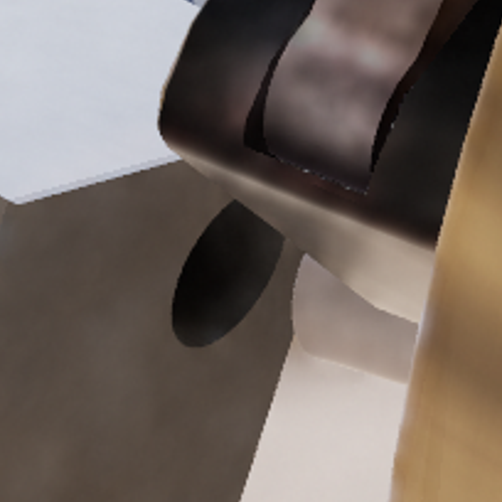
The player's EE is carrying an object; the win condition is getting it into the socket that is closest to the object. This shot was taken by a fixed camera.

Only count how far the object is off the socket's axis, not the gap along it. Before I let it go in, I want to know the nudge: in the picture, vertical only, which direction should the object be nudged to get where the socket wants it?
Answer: Down
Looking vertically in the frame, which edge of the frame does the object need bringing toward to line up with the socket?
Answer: The bottom edge
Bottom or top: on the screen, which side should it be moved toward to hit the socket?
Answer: bottom
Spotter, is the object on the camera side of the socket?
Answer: Yes
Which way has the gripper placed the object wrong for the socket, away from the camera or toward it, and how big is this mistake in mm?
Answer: Toward the camera, 5 mm.
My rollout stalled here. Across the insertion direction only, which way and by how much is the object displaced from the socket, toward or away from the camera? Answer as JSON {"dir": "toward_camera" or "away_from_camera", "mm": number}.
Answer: {"dir": "toward_camera", "mm": 5}
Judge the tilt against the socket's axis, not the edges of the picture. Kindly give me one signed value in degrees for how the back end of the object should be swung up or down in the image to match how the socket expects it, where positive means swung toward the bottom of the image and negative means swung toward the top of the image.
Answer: +12°
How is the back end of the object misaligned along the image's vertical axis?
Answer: Tilted up
